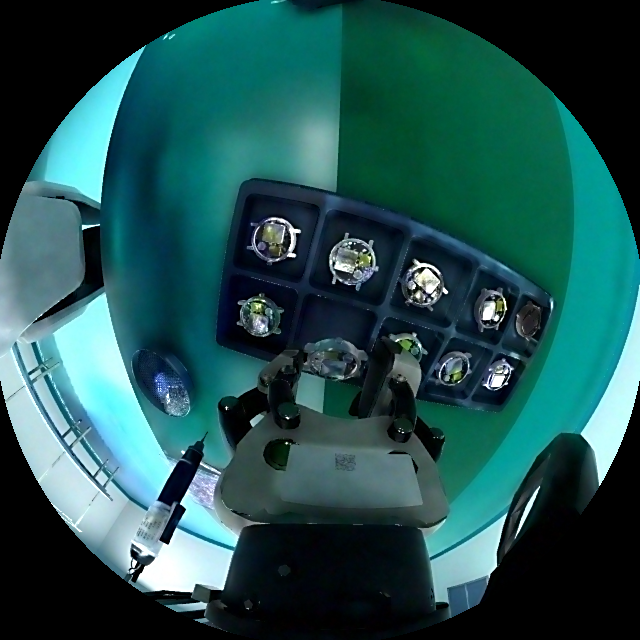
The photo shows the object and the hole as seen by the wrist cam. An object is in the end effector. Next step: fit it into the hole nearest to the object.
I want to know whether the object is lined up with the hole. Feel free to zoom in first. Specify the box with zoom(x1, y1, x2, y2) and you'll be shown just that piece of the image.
zoom(260, 240, 420, 400)
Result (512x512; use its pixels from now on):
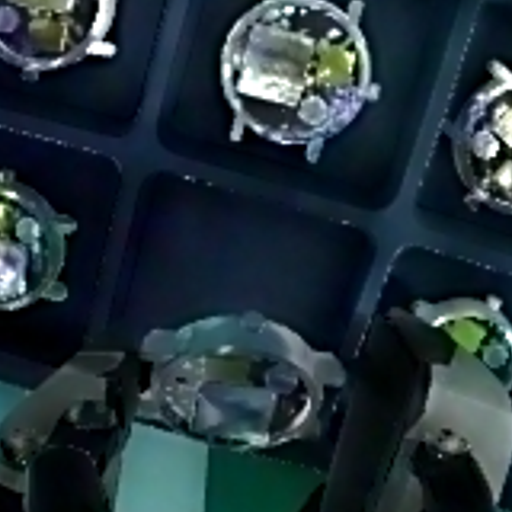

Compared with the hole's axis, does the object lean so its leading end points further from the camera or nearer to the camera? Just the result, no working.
nearer

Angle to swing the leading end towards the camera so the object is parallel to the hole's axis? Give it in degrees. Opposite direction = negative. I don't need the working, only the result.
-21

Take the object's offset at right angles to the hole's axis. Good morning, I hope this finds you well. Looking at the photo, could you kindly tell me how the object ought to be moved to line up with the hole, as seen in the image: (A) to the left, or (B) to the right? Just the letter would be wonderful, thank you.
A
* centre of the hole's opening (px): [231, 311]
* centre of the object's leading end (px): [237, 369]
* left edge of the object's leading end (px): [156, 362]
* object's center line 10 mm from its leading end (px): [235, 404]
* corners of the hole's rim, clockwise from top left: [147, 166], [382, 234], [304, 435], [95, 378]
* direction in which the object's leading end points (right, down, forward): [0.09, -0.64, 0.76]
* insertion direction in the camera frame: [0.10, -0.33, 0.94]
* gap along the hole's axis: 32.1 mm
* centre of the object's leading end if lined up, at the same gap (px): [225, 369]
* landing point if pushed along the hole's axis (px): [242, 310]
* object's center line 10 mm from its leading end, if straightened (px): [235, 391]
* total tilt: 21°
